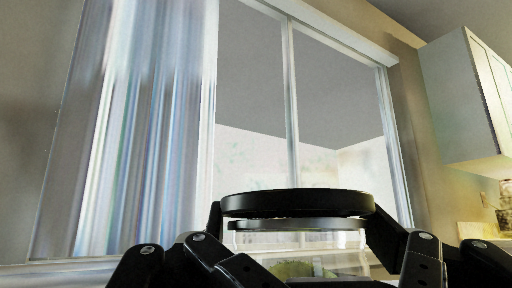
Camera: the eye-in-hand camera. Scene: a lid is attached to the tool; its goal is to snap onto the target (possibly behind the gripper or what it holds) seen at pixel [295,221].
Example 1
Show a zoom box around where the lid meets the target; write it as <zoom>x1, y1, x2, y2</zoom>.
<zoom>200, 38, 450, 288</zoom>
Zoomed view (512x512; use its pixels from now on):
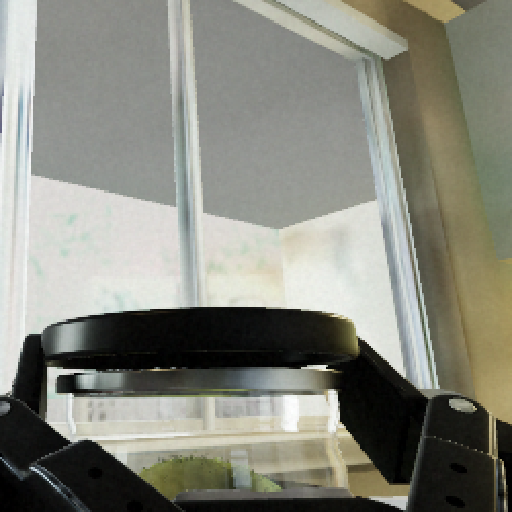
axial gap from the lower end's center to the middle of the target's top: 2.6 mm
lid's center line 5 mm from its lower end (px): (193, 344)
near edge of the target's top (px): (195, 366)
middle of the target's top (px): (195, 375)
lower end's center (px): (194, 363)
